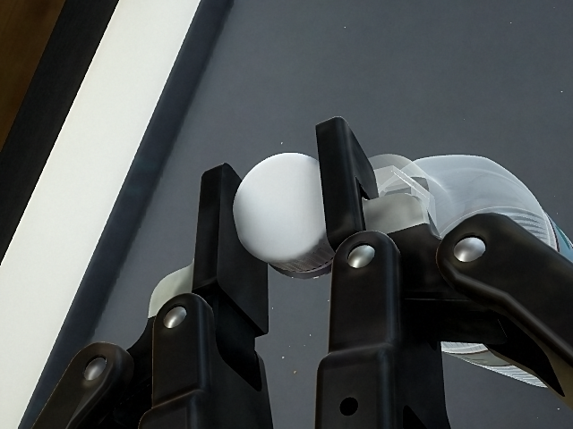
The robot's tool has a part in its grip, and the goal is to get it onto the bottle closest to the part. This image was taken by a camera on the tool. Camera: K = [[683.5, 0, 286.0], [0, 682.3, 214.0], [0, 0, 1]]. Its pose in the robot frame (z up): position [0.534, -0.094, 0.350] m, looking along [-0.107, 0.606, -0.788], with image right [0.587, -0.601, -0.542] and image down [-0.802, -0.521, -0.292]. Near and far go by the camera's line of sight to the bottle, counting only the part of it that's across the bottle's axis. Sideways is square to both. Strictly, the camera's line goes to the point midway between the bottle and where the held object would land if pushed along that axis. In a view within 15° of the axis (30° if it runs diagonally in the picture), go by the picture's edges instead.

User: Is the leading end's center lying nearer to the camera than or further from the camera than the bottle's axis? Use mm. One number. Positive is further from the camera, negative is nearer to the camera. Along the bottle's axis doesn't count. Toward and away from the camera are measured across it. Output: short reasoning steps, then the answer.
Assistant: Leading end at (308, 223), bottle at (380, 204)
Gap along the axis ≈ 17.8 mm
Pushed straight on, it lands at (343, 242)
Its miss has a component of 10.6 px further from the camera
Scale that way ≈ 3.27 px/mm
Offset = 10.6 / 3.27 = 3.2 mm
Final answer: 3.2
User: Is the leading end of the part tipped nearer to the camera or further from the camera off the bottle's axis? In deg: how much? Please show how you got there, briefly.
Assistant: If it were straight, the part would be seen about 36° from end-on
It's seen about 26° from end-on
Its tail end leans 36 - 26 = 10° nearer to the camera, so its leading end points further from the camera
Final answer: Further, 10 degrees
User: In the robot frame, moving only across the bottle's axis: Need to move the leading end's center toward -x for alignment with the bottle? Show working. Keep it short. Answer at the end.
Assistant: Move toward the bottom of the picture ≈ -13.4 mm, along [-1.00, -0.10, 0.00]
Move further from the camera ≈ -3.2 mm, along [-0.10, 1.00, 0.00]
x: -13.4 × -1.0 + -3.2 × -0.1 = 13.7 mm
Final answer: No
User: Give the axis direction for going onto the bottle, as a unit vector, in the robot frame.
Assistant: [0.00, 0.00, -1.00]
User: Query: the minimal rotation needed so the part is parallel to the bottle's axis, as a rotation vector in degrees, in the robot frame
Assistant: [-10, -4, 0]
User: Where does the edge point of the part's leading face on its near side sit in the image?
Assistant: (353, 252)
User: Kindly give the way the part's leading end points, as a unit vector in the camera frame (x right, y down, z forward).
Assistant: [0.39, 0.25, 0.89]
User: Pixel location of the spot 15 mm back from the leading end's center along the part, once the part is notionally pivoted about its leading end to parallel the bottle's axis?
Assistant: (274, 204)
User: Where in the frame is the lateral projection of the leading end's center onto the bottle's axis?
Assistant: (347, 181)
